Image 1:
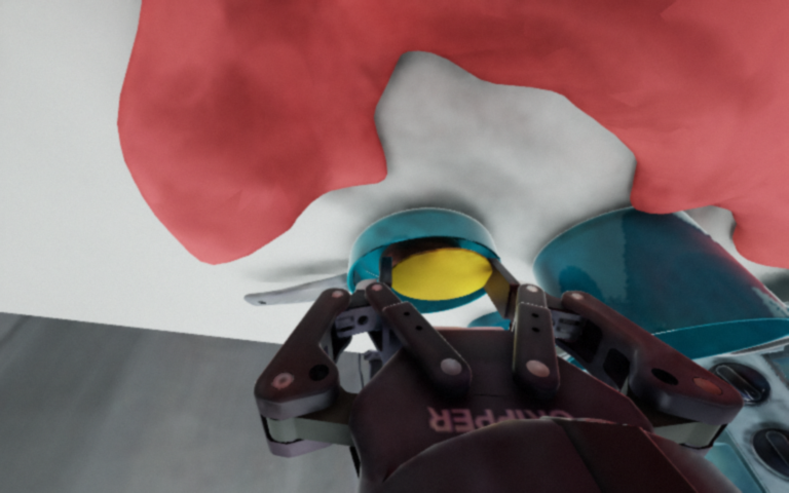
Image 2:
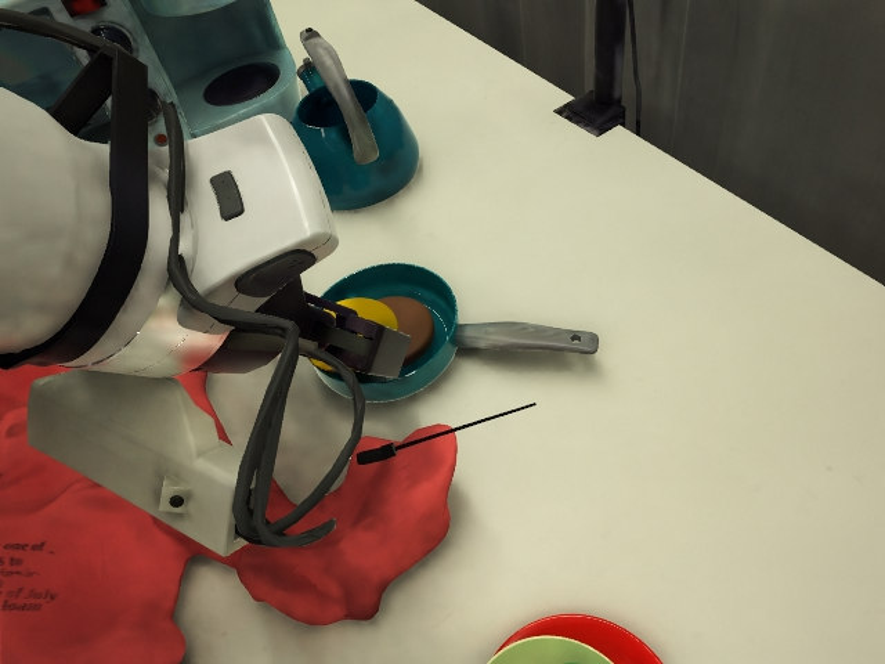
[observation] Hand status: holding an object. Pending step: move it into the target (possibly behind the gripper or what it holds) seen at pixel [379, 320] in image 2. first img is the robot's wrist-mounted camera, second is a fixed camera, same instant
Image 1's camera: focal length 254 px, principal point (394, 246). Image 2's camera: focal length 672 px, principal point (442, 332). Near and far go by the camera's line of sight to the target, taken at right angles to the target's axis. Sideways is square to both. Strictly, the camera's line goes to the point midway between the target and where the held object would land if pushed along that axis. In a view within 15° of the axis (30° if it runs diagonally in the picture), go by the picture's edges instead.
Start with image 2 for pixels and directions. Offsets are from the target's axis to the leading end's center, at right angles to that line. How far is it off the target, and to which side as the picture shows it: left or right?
23 mm to the left
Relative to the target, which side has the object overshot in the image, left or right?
Left
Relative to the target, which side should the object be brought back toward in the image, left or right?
Right
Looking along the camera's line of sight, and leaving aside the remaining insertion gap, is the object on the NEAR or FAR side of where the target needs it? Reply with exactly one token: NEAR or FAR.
NEAR
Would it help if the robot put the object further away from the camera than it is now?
Yes
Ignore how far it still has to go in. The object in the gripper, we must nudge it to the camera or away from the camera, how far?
Away from the camera, 11 mm.
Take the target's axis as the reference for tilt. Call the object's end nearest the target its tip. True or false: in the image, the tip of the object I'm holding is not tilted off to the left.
False
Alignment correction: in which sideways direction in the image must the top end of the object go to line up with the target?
Left
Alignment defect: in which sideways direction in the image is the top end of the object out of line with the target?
Right
